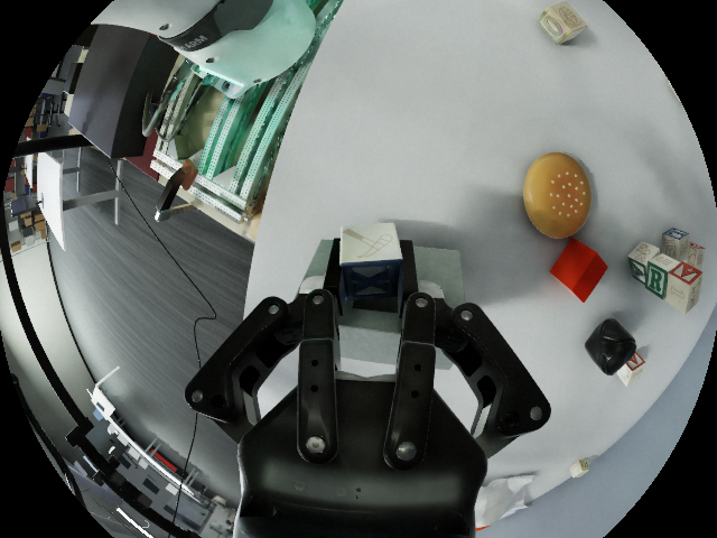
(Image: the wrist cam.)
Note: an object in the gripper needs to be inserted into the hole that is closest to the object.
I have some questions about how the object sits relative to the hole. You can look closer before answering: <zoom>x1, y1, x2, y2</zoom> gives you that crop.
<zoom>280, 180, 430, 330</zoom>
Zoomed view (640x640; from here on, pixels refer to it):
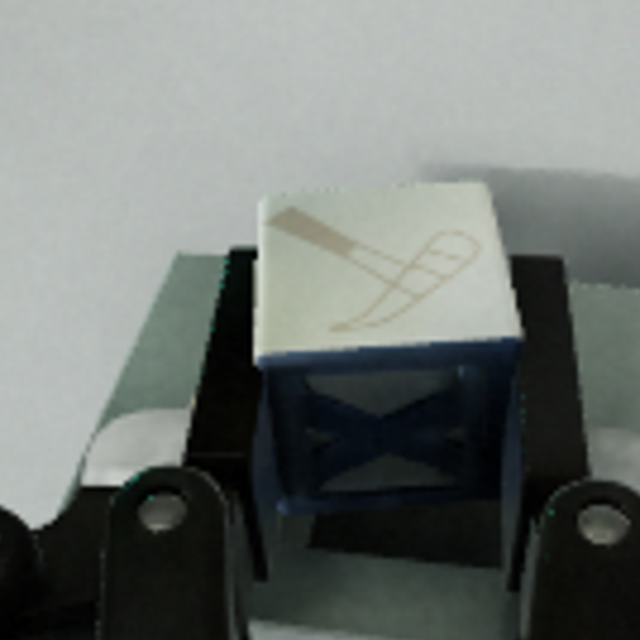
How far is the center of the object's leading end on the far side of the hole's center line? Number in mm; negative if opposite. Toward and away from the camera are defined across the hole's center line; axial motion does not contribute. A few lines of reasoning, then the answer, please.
Leading end at (386, 423), hole at (416, 461)
Gap along the axis ≈ 1.9 mm
Pushed straight in, it lands at (387, 432)
Its miss has a component of 29.7 px further from the camera
Scale that way ≈ 5.57 px/mm
Offset = 29.7 / 5.57 = 5.3 mm
Answer: +5.3
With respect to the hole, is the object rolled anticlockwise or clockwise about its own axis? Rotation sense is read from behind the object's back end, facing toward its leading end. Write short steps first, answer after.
Across its leading end, its midline runs from (279, 430) to (494, 416)
Matched to the hole, that would run from (281, 411) to (494, 435)
So it's rolled about 13° anticlockwise
Answer: Anticlockwise
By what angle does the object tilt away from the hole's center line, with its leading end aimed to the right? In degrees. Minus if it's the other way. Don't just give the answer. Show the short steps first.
Leading end at (386, 423)
20 mm back along its center line: (383, 315)
If it were straight, that would be at (382, 315)
The difference has a component of 1.8 px to the right
At about 8.04 px/mm, that's 1.8 / 8.04 = 0.2 mm
Its back end leans asin(0.2 / 20) = 1° that way, so its leading end points to the left
Answer: -1
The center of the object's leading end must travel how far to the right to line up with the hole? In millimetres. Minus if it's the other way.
+3.9
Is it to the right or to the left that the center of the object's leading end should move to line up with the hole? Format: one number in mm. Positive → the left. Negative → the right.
-3.9
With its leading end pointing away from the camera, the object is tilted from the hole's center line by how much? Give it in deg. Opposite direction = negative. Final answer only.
0
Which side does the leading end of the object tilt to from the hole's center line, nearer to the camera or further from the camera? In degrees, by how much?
0°
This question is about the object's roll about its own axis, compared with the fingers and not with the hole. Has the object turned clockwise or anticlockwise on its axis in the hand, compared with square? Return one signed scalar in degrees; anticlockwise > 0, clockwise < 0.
+6
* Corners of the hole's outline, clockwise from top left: (325, 366), (540, 386), (522, 573), (275, 544)
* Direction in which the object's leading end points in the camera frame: [0.05, 0.69, 0.72]
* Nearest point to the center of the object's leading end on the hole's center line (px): (416, 452)
